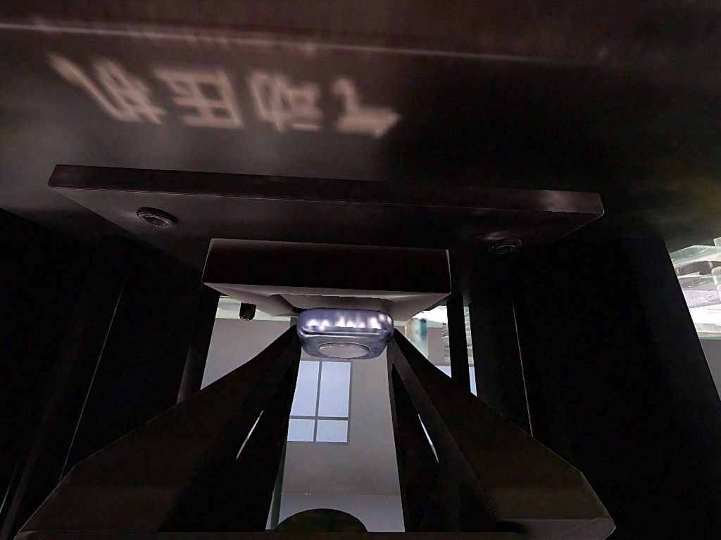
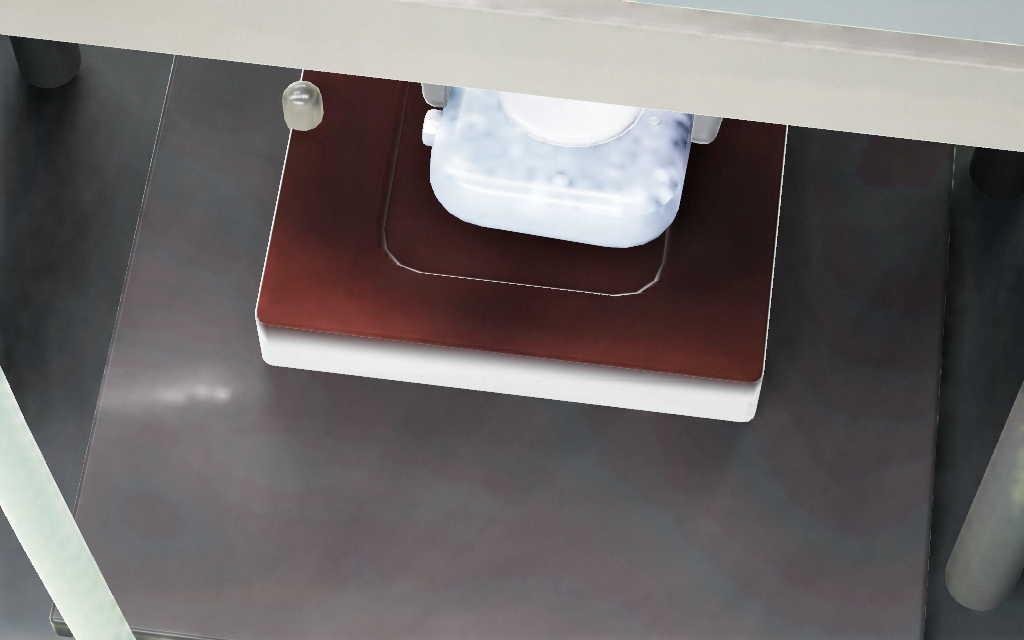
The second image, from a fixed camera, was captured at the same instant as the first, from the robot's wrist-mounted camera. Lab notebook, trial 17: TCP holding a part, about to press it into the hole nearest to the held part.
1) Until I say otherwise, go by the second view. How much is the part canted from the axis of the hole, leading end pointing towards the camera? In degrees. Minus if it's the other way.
13
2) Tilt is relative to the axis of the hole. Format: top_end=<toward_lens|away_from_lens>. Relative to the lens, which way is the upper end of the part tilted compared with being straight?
top_end=away_from_lens
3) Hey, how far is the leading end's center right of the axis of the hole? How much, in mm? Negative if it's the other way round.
4.8
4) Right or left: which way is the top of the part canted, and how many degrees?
Right, 2 degrees
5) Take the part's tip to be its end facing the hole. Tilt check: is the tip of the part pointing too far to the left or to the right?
left
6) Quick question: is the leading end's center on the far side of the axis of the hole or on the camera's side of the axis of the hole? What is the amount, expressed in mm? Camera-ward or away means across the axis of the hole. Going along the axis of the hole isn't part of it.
camera's side, 3.6 mm
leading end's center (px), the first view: (345, 326)
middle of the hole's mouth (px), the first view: (334, 308)
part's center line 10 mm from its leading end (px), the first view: (343, 348)
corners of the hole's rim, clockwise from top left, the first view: (262, 293), (396, 298), (380, 318), (293, 314)
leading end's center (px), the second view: (567, 139)
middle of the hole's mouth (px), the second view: (537, 143)
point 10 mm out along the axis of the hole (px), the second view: (538, 111)
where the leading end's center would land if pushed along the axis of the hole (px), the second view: (566, 163)
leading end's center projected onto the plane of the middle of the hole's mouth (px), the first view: (345, 309)
